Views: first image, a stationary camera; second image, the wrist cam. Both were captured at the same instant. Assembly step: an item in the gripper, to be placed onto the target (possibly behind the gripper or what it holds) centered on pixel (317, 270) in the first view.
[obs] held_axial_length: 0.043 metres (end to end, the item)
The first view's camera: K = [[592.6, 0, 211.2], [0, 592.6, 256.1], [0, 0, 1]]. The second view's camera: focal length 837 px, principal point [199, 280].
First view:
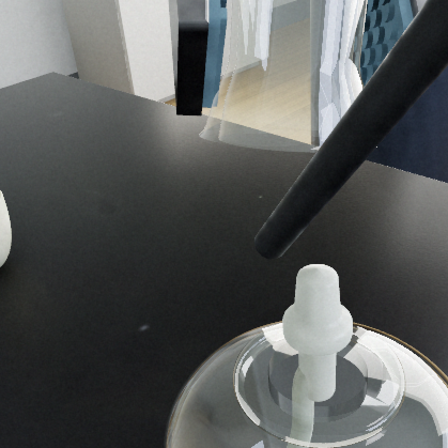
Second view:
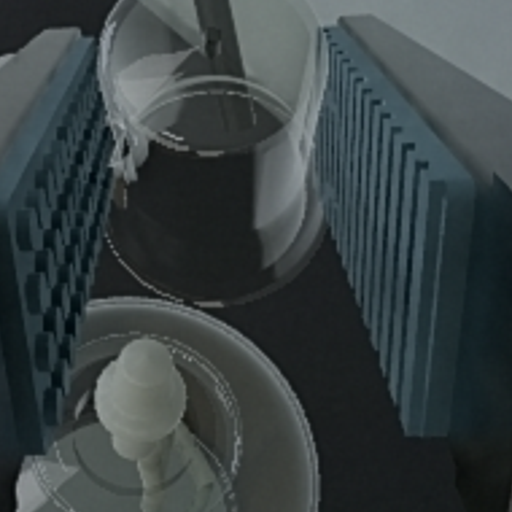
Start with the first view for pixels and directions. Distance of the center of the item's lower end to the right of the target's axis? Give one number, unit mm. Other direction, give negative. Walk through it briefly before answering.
Bottom at [286, 141], target at [317, 270]
Gap along the axis ≈ 37.9 mm
Pushed straight on, it lands at [291, 294]
Its miss has a component of 26.2 px left
Scale that way ≈ 4.25 px/mm
Offset = 26.2 / 4.25 = 6.2 mm
Answer: -6.2

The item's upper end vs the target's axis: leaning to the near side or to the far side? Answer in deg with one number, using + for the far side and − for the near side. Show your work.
If it were straight, the item would be seen about 67° from end-on
It's seen about 83° from end-on
Its upper end leans 83 - 67 = 16° to the far side, so its bottom points to the near side
Answer: 16

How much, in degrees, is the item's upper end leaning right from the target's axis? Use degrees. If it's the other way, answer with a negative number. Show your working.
Bottom at [286, 141]
20 mm back along its center line: [296, 33]
If it were straight, that would be at [283, 36]
The difference has a component of 11.8 px right
At about 5.55 px/mm, that's 11.8 / 5.55 = 2.1 mm
Its upper end leans asin(2.1 / 20) = 6° that way, so its bottom points left
Answer: 6

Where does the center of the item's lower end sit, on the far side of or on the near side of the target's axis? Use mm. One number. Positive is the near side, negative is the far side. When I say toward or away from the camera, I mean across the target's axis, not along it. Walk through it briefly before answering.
The first view: bottom at [286, 141], target at [317, 270]
The second view: bottom at [215, 195], target at [147, 358]
Let g be the gap along the axis, d the offset away from the first view's camera, and s the offset to the right in the first view
s ≈ -6.2 mm
In the first view it looks 25.2 mm out along the axis: 0.81 g + 0.58 d + 0.01 s = 25.2
In the second view it looks 25.4 mm out along the axis: 0.45 g - 0.89 d + 0.02 s = 25.4
Solving: g = 38.0 mm, d = -9.5 mm
Answer: 9.5
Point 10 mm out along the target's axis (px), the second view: [151, 332]
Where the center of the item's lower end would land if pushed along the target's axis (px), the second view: [187, 318]
